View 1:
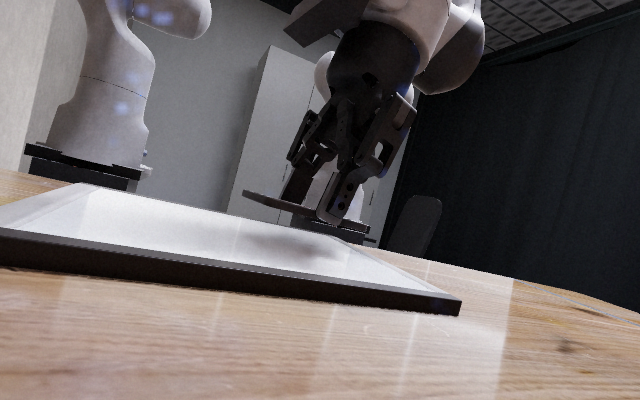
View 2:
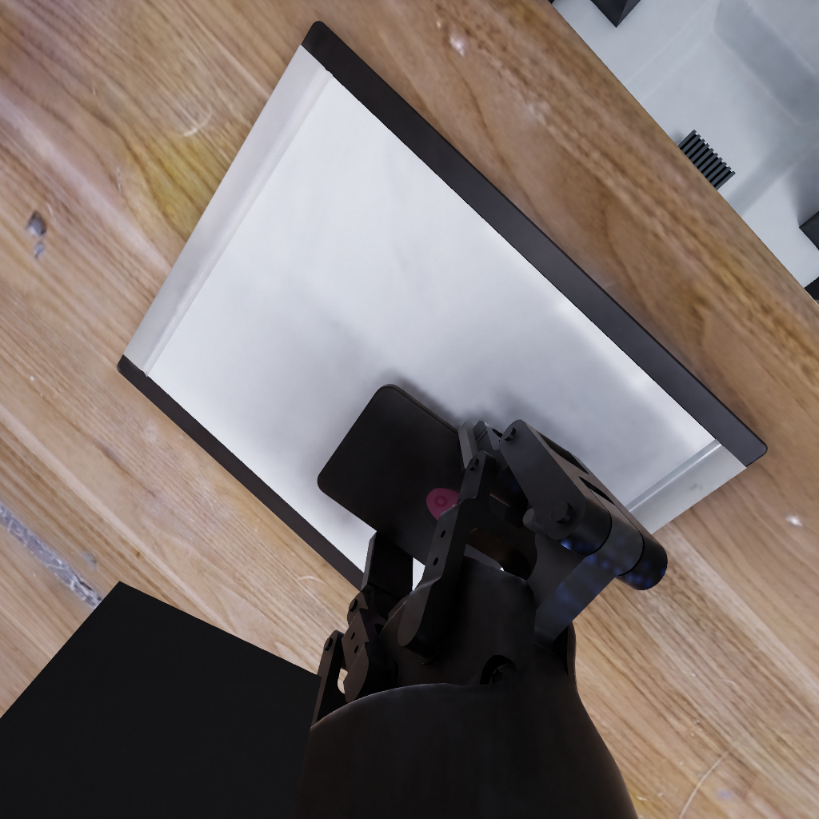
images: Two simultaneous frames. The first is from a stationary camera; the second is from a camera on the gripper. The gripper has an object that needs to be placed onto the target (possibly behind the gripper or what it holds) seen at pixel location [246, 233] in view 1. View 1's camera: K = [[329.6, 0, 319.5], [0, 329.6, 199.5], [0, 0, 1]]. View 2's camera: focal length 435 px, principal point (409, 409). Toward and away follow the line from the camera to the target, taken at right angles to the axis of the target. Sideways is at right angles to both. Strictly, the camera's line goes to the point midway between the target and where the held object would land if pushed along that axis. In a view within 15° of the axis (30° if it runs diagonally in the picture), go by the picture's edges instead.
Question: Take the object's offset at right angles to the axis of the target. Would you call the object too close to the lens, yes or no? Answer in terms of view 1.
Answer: No
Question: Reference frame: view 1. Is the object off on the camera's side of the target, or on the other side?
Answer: the other side
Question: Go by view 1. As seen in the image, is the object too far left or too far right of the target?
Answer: Too far right
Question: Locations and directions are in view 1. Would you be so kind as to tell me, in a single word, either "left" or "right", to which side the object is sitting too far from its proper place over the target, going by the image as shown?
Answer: right
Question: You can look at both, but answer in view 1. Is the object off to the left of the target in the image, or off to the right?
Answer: It's off to the right.
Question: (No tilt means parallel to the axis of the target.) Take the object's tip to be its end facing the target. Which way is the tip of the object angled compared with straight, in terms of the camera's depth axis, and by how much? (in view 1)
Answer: Toward the camera, 2°
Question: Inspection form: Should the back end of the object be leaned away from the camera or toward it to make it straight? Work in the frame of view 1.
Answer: The back end should be leaned 2° toward the camera.
